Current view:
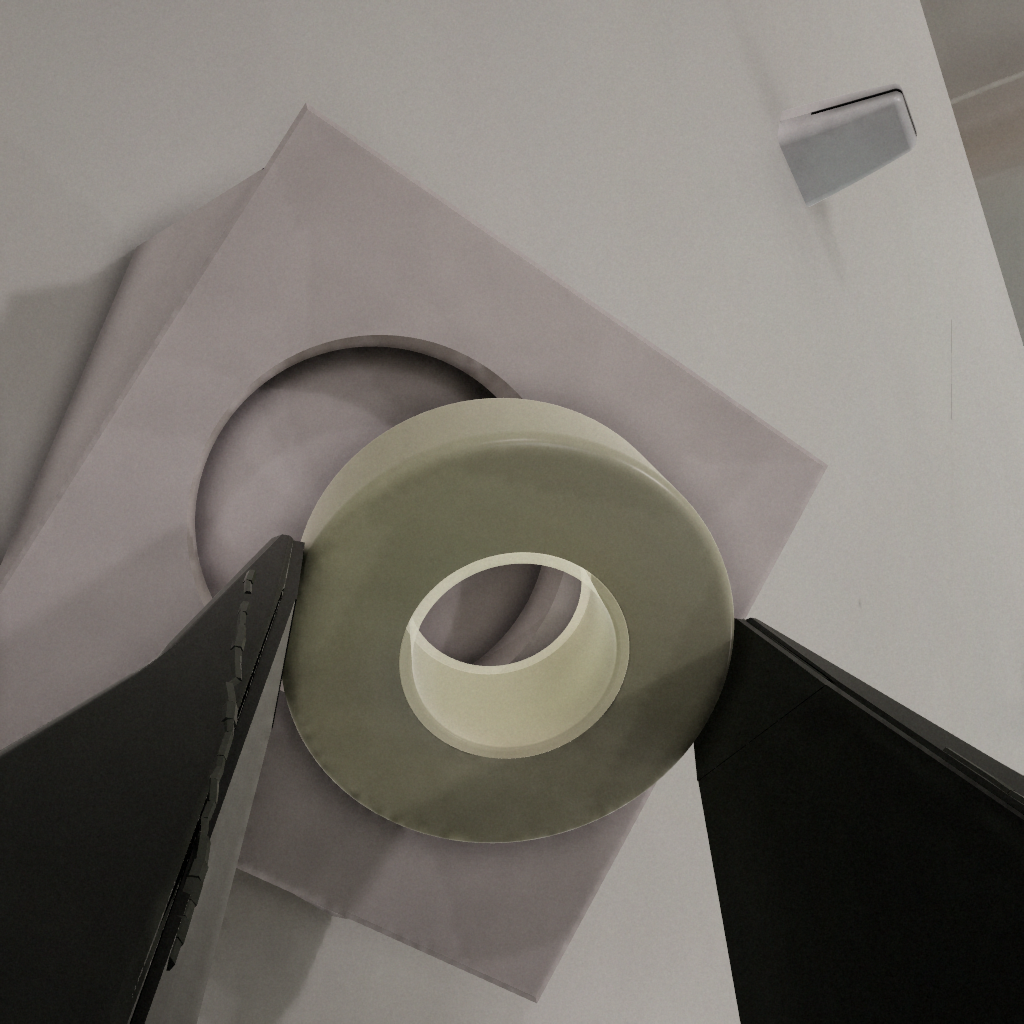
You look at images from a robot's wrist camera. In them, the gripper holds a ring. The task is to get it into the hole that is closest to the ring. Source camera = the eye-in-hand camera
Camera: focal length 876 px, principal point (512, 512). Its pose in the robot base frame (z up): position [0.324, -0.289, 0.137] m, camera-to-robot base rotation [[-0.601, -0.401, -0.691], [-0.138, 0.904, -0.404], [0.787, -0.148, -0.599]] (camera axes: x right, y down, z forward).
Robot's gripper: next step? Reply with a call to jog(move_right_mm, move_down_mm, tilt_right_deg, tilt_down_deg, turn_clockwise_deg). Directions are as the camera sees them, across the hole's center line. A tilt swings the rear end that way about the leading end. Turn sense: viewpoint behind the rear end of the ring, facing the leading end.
jog(-11.2, -6.7, 6, -17, 0)
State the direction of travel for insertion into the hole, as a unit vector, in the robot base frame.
[-0.50, -0.39, -0.77]
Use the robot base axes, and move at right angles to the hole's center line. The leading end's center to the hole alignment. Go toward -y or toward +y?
-y
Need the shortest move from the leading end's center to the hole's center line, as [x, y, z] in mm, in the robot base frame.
[11.3, -3.2, -5.7]
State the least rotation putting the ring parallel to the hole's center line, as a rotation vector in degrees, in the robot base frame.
[16, -1, -10]
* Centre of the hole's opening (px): (388, 527)
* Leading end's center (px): (495, 587)
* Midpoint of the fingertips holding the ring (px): (534, 567)
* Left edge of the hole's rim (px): (186, 530)
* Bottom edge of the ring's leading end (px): (488, 753)
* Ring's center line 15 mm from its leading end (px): (512, 646)
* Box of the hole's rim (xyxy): [186, 334, 570, 715]
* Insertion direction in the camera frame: [-0.25, -0.04, 0.97]
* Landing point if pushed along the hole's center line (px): (471, 574)
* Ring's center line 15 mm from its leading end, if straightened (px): (528, 605)
